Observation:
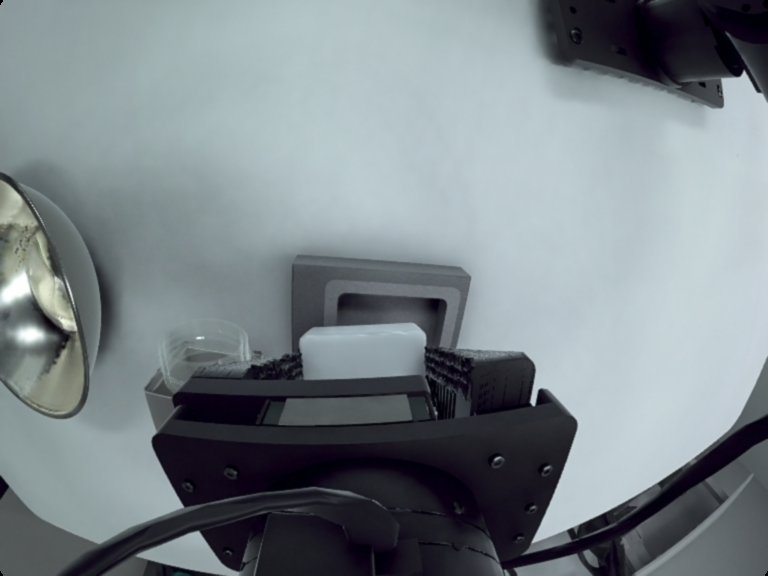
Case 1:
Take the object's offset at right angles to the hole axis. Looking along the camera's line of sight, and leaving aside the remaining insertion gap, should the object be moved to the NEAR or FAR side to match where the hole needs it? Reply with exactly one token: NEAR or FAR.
NEAR

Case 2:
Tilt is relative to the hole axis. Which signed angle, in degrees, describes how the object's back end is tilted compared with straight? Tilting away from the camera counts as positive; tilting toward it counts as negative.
-19°

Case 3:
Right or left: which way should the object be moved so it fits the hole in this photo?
right

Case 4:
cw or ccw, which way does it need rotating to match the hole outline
cw

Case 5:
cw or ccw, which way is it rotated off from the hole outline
ccw

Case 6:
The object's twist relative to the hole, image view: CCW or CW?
CCW
